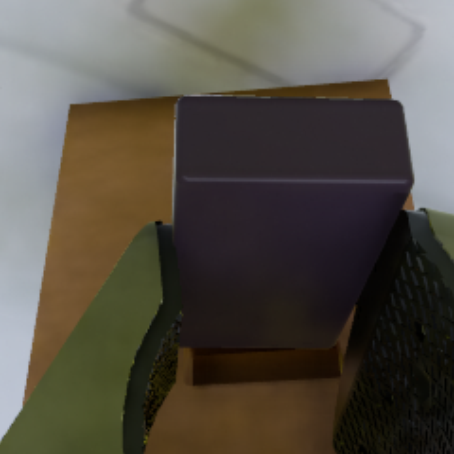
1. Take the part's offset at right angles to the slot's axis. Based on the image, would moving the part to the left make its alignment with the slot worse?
Yes

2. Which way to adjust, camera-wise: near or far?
Far.

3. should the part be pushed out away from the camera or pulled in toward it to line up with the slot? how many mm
pushed out away from the camera, 3.8 mm

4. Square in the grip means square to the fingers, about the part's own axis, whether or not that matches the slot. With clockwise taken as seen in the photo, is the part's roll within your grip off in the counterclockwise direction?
Yes

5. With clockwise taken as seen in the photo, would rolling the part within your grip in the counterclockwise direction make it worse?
Yes

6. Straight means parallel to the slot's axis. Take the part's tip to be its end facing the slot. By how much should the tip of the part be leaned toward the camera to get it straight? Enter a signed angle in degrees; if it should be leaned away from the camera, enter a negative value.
12°

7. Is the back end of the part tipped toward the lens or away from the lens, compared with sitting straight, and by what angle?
Toward the lens, 12°

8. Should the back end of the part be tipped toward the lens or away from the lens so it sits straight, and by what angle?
Away from the lens, 12°

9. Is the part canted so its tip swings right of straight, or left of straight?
Left

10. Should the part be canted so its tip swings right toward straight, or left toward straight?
Right

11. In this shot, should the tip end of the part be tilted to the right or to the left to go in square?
It should be tilted to the right.
